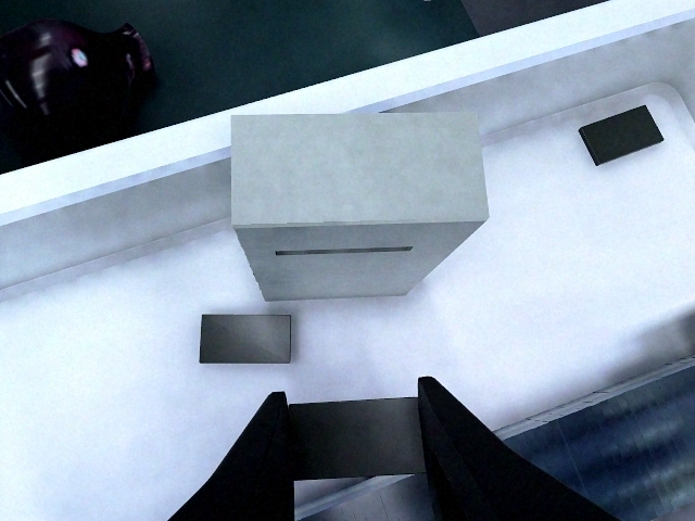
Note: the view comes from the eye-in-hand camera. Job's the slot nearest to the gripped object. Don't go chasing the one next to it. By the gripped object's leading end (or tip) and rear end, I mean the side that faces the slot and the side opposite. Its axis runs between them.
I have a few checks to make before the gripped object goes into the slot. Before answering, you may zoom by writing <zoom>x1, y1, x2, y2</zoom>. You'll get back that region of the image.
<zoom>210, 181, 550, 521</zoom>
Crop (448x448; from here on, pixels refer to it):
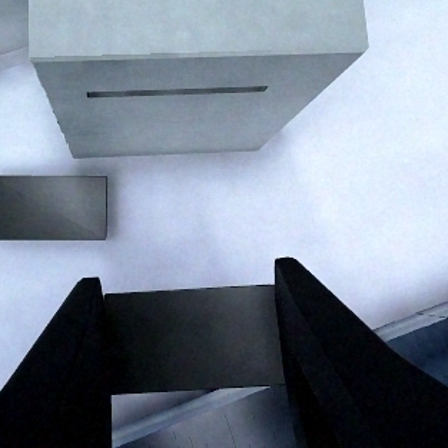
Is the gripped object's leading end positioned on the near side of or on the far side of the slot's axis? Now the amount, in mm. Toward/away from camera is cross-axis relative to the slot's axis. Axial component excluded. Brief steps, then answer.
Leading end at x=191, y=288, slot at x=177, y=92
Gap along the axis ≈ 31.1 mm
Pushed straight in, it lands at x=180, y=100
Its miss has a component of 8.7 px to the far side
Scale that way ≈ 1.41 px/mm
Offset = 8.7 / 1.41 = 6.2 mm
=> Far side, 6.2 mm
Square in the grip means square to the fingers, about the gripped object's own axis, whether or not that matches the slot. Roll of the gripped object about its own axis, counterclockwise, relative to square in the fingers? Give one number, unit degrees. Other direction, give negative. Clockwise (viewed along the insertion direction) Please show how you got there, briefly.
Across its leading end, its midline runs from x=104, y=293 to x=278, y=283
Square in the fingers, that would run from x=104, y=293 to x=277, y=283
So it's rolled about 1° counterclockwise
=> 1
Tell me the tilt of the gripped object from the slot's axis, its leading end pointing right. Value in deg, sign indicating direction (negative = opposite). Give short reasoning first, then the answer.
Leading end at x=191, y=288
10 mm back along its center line: x=194, y=354
If it were straight, that would be at x=194, y=354
The difference has a component of 0.0 px right
At about 6.35 px/mm, that's 0.0 / 6.35 = 0.0 mm
Its rear end leans asin(0.0 / 10) = 0° that way
=> 0
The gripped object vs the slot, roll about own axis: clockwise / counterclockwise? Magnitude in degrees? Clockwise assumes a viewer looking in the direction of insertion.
Counterclockwise, 5°
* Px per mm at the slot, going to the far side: 1.5
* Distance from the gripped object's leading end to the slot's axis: 6.2 mm
